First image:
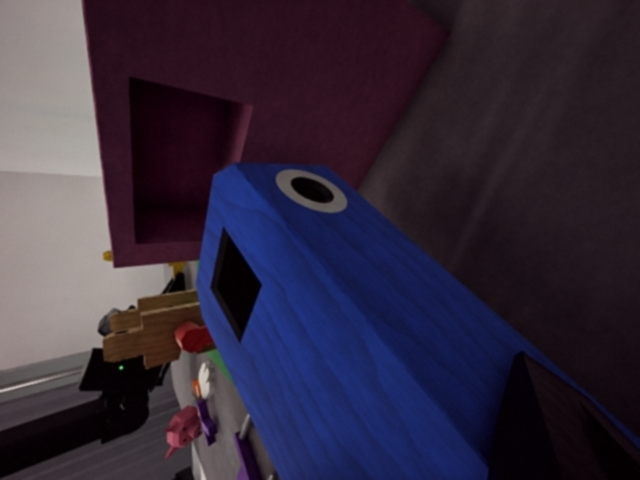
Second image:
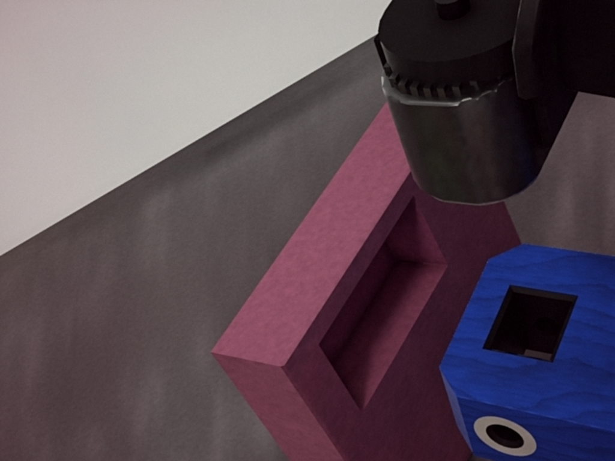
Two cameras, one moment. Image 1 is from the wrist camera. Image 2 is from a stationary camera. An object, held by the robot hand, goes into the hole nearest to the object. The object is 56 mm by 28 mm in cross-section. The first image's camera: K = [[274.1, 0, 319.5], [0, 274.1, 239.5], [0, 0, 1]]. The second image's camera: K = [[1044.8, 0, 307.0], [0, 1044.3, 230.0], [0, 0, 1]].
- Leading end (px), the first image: (247,230)
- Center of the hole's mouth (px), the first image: (188,182)
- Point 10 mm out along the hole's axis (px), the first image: (193,201)
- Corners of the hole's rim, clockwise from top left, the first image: (128,76), (253,105), (220,239), (134,244)
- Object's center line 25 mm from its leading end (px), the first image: (289,288)
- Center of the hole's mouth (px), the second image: (388,302)
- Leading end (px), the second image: (472,342)
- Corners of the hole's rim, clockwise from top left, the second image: (413,195), (447,265), (361,413), (318,344)
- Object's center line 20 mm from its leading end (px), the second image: (540,355)
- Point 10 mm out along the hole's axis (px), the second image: (416,306)
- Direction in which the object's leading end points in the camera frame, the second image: [-0.86, -0.13, 0.49]
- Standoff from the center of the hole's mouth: 23.6 mm
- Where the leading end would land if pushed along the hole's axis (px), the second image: (404,331)
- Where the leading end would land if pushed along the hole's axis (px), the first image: (228,184)
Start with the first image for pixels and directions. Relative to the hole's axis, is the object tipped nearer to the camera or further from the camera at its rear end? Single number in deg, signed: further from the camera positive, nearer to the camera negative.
-1
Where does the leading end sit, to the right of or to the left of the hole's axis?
Right
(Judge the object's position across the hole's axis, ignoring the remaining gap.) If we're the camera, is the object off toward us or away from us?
away from us
